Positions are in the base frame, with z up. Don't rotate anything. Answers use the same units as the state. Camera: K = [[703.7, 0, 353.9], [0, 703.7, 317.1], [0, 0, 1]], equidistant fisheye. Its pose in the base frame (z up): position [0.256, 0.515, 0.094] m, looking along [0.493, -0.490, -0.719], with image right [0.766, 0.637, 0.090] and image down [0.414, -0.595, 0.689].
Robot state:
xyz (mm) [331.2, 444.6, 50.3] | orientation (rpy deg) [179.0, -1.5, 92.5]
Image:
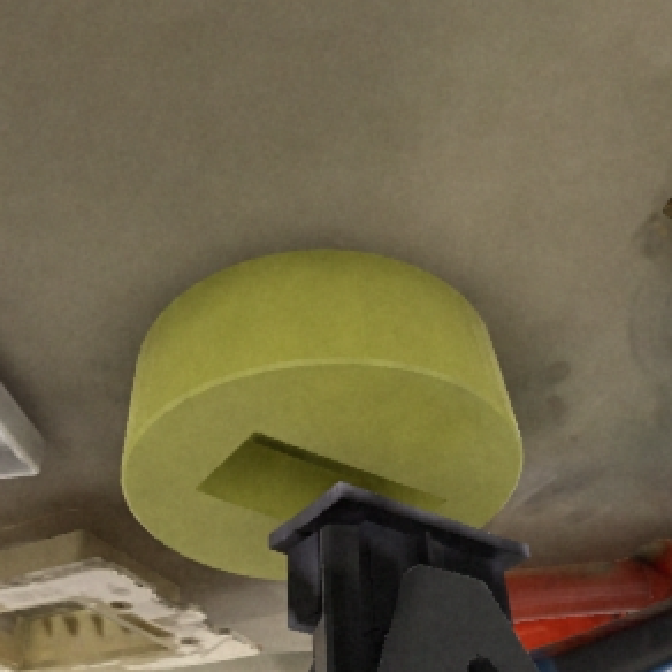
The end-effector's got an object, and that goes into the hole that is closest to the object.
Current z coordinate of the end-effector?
50.3 mm
